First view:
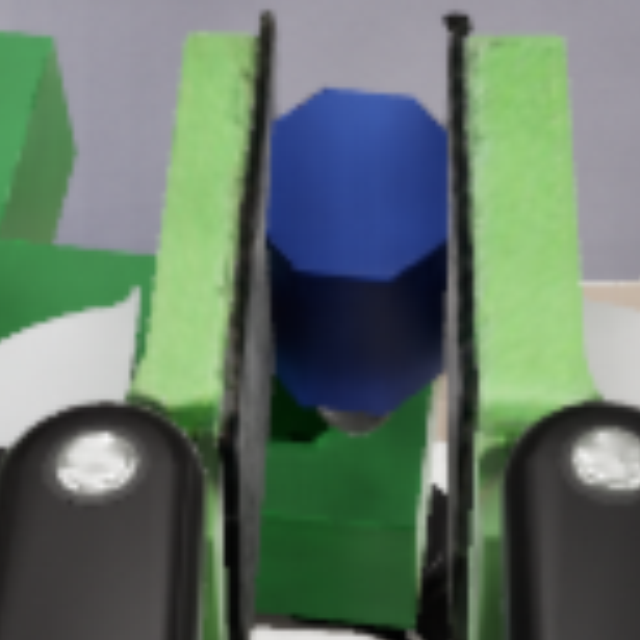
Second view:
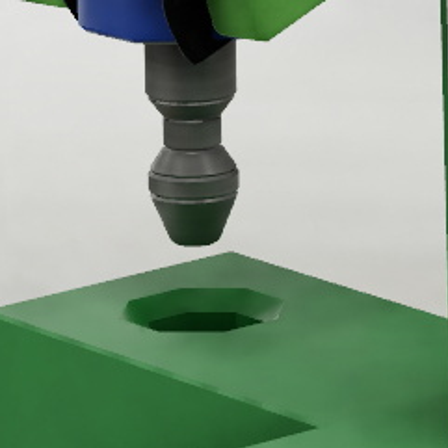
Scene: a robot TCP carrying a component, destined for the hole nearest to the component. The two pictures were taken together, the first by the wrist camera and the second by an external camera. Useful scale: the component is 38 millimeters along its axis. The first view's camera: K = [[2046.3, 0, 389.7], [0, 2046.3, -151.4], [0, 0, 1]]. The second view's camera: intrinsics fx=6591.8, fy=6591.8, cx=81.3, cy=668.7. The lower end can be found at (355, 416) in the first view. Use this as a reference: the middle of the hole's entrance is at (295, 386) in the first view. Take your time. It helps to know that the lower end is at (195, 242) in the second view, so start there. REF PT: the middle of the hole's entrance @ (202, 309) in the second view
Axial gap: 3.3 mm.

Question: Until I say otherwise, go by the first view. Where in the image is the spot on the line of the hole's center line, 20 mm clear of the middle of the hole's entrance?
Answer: (286, 265)

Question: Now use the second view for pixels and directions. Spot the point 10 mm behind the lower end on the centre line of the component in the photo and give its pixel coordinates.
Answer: (191, 114)

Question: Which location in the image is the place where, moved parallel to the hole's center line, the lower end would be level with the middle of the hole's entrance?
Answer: (197, 284)

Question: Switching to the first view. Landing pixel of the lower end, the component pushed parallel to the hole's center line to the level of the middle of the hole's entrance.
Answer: (356, 434)

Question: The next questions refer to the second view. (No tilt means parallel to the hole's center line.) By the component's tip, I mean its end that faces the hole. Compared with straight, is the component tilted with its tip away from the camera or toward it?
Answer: It's tilted with its tip toward the camera.

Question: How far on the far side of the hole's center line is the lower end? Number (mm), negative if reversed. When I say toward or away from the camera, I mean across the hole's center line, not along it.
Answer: 7.1
